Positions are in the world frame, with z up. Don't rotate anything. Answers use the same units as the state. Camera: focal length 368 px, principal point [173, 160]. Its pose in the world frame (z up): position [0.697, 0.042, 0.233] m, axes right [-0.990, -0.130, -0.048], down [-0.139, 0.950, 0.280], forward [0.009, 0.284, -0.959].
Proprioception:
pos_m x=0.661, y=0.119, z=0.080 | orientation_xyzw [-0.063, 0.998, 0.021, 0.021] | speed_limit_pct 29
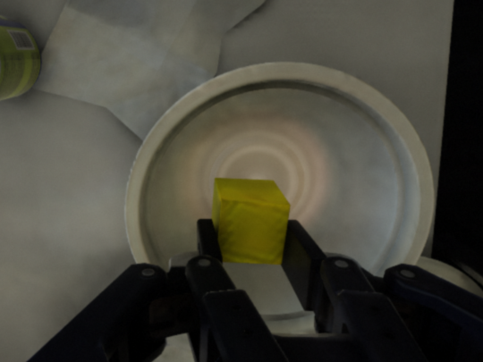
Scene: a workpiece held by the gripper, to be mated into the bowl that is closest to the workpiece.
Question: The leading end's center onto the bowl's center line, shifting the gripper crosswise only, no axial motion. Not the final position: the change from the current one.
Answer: x=-0.019, y=0.005, z=0.000

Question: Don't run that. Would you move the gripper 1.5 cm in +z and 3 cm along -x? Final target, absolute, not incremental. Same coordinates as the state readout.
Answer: x=0.631, y=0.119, z=0.095
